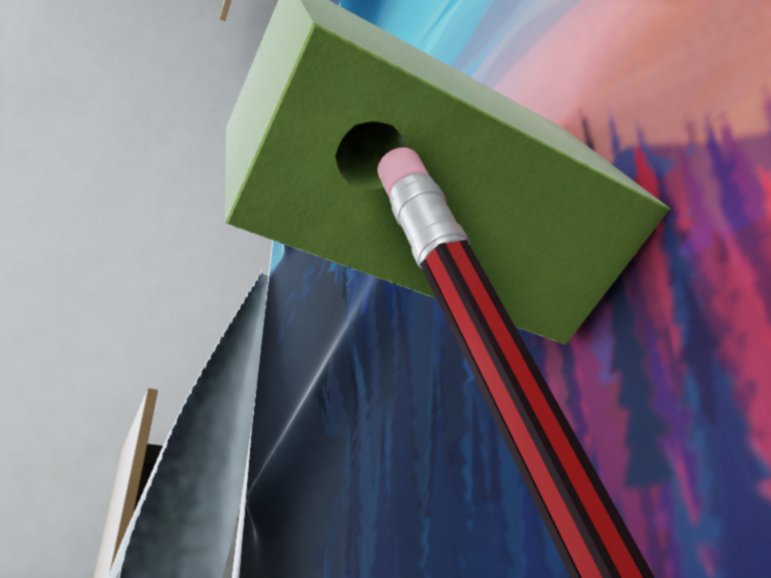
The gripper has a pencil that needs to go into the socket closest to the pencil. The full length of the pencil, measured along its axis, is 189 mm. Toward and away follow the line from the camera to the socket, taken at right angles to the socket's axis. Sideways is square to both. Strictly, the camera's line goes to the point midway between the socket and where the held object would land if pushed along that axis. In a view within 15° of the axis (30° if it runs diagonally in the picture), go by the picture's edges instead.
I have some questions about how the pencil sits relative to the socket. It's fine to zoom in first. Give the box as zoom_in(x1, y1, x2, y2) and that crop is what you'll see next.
zoom_in(290, 60, 500, 270)
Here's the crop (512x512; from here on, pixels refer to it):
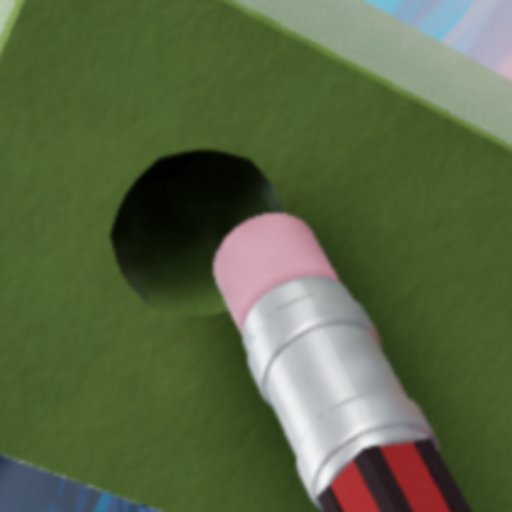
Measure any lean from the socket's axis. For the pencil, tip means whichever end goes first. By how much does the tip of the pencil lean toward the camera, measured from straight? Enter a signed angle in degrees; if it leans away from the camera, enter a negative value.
19°
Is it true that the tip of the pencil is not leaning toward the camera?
No
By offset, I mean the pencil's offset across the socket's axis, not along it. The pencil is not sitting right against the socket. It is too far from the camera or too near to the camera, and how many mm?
Too far from the camera, by 2.7 mm.
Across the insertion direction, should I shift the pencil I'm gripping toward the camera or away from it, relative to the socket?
I should shift it toward the camera.
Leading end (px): (261, 251)
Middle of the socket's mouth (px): (200, 235)
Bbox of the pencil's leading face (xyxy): [210, 207, 311, 292]
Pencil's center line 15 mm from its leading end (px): (340, 404)
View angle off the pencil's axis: 44 degrees
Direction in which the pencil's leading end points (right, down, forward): [-0.31, -0.74, 0.59]
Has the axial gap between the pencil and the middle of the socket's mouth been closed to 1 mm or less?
Yes
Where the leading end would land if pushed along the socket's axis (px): (257, 245)
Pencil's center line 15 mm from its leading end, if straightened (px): (316, 345)
